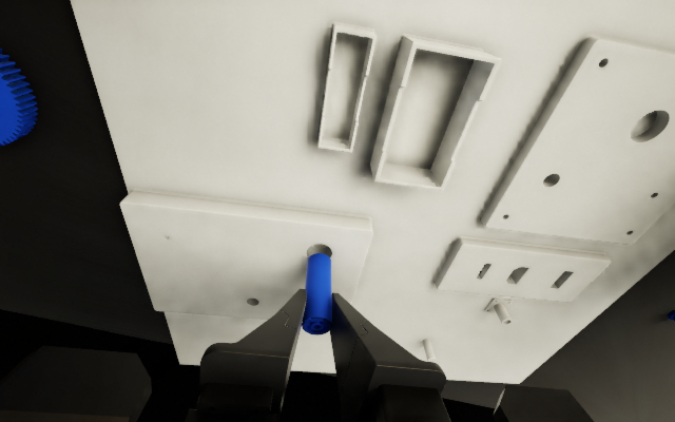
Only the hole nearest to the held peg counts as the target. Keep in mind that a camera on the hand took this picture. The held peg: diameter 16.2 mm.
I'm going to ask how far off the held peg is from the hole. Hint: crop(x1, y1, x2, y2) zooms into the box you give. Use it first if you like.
crop(260, 230, 370, 340)
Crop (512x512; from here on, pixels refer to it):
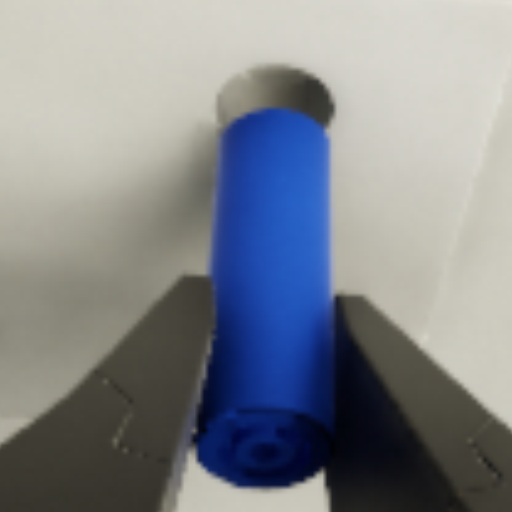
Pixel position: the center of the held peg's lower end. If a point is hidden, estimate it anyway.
(274, 147)
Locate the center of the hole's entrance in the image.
(274, 109)
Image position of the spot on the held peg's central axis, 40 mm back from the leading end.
(266, 387)
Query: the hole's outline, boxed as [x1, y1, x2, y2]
[214, 66, 333, 150]
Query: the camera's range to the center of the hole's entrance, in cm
19.9 cm
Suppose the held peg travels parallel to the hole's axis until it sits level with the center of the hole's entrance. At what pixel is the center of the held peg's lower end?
(274, 137)
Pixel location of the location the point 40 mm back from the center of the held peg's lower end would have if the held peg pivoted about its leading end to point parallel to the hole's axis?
(264, 390)
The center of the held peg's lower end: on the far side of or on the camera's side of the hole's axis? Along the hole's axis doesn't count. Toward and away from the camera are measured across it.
Far side
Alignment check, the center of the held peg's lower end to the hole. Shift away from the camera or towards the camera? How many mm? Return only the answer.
Towards, 5.7 mm
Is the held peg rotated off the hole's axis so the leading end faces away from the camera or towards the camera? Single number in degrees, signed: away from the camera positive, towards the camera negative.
+1
